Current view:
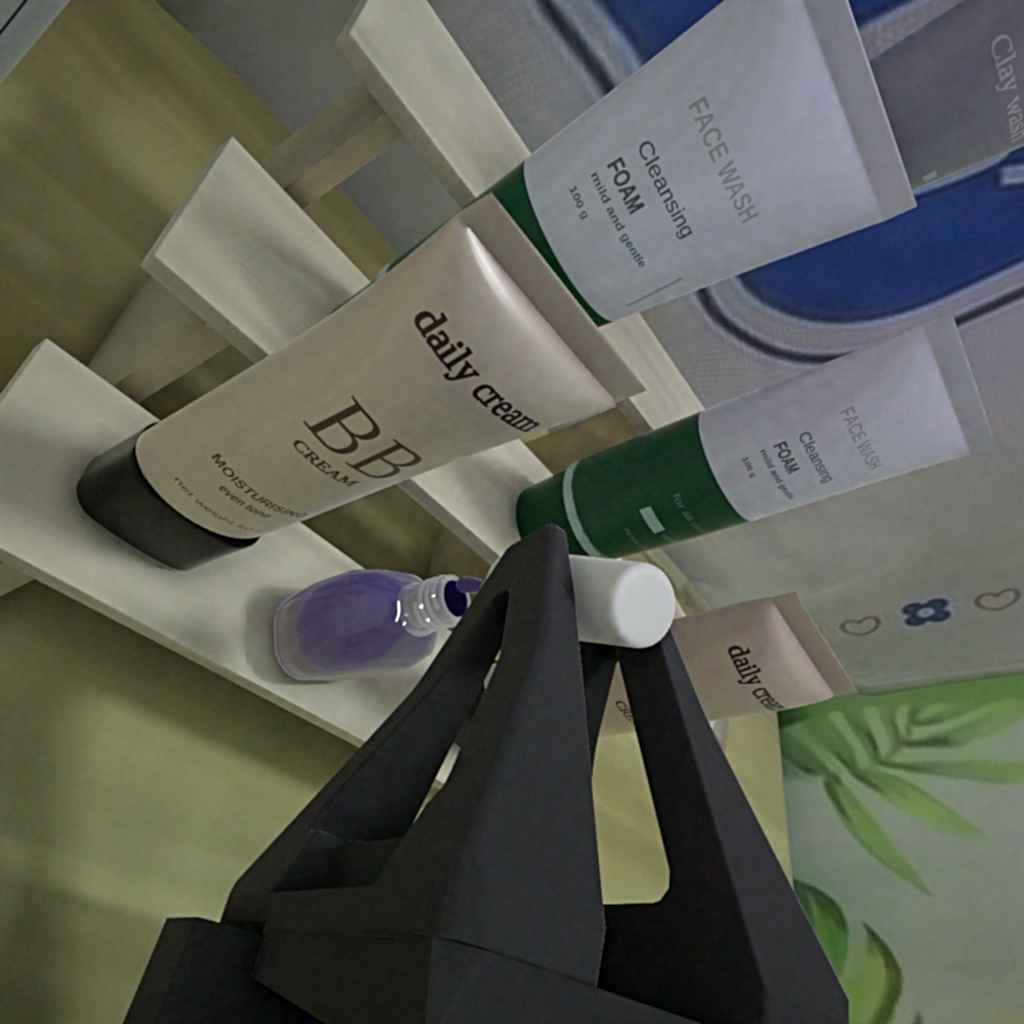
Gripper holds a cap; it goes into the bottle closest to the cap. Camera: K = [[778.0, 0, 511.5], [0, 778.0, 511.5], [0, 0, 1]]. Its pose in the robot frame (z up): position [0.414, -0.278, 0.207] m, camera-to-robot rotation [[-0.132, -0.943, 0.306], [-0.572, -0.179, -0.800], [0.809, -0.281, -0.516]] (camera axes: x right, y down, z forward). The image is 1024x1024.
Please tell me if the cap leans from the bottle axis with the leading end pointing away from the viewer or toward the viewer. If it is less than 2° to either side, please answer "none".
away
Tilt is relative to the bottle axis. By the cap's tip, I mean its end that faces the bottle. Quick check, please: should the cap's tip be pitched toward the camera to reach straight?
Yes
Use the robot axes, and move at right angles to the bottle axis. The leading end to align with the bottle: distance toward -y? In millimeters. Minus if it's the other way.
1
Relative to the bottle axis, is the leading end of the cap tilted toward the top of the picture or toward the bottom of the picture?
up
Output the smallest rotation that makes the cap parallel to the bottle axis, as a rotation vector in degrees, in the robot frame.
[25, 18, 0]
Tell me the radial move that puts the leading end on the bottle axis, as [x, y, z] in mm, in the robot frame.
[-2.8, -0.8, 0.0]
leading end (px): (461, 584)
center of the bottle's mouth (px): (456, 598)
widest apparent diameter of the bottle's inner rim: 37 px
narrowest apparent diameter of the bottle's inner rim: 22 px
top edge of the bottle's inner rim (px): (450, 580)
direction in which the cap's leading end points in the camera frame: [-0.50, 0.03, 0.87]
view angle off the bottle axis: 53°
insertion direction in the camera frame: [-0.81, 0.28, 0.52]
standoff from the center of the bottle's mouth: 3 mm
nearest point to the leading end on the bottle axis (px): (464, 595)
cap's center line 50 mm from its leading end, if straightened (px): (647, 528)
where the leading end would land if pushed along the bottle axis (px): (452, 586)
